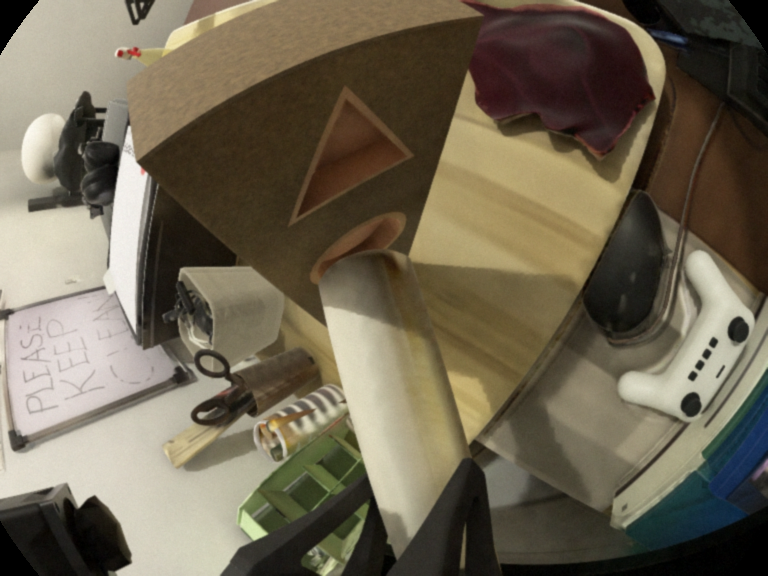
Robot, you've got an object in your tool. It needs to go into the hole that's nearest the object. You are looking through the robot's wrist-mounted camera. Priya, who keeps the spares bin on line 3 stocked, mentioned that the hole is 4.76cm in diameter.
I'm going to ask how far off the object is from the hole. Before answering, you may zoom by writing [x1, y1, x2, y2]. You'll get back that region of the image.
[160, 136, 600, 576]
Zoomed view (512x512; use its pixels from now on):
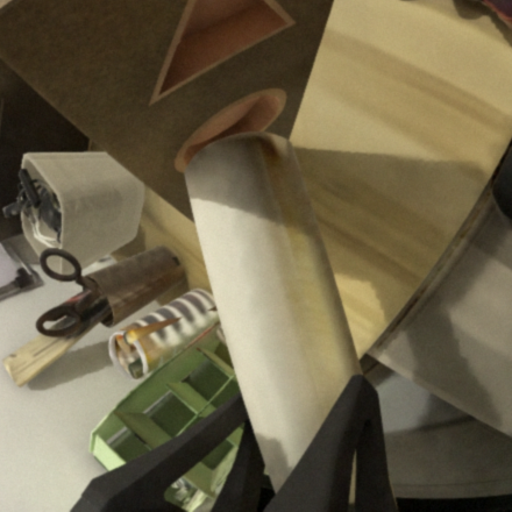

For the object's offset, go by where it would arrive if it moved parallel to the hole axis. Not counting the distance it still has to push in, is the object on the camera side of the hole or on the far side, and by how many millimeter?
On the camera side, 6.1 mm.

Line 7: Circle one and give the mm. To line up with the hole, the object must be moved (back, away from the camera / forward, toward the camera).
Back, away from the camera, 6.1 mm

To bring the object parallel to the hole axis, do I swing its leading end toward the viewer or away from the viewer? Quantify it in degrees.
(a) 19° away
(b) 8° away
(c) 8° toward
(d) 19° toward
c

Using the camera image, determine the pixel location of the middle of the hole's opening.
(233, 133)

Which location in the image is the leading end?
(236, 153)

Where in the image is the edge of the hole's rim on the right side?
(280, 100)

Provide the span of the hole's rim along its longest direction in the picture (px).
114 px

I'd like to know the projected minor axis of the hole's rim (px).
37 px

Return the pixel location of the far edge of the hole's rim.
(241, 146)

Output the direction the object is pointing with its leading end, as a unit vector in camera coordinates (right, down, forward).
[-0.27, -0.92, 0.29]

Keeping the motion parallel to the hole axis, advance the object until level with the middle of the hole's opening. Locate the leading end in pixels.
(223, 134)

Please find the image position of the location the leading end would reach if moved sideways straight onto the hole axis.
(246, 151)
